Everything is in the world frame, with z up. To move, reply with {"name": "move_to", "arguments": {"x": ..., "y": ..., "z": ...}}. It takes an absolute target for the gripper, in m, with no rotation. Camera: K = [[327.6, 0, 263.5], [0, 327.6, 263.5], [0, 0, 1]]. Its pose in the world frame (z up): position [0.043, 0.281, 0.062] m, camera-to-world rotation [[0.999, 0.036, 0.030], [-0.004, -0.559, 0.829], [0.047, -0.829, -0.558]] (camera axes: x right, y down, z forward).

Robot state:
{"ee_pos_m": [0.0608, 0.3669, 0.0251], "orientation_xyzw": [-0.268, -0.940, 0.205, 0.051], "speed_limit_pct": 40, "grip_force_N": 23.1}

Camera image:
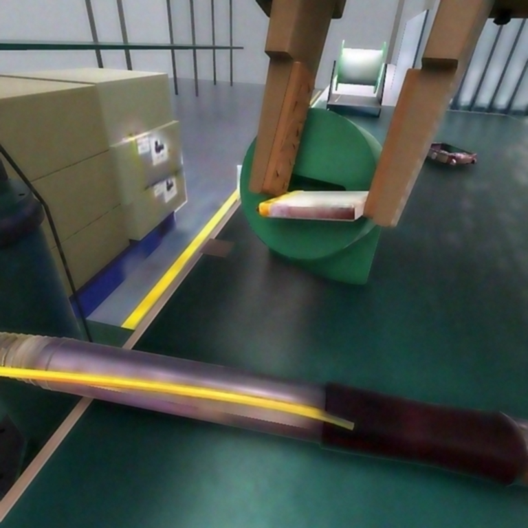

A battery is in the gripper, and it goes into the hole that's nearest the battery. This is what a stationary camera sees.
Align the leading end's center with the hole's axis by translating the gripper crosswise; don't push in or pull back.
{"name": "move_to", "arguments": {"x": 0.0502, "y": 0.3734, "z": 0.0249}}
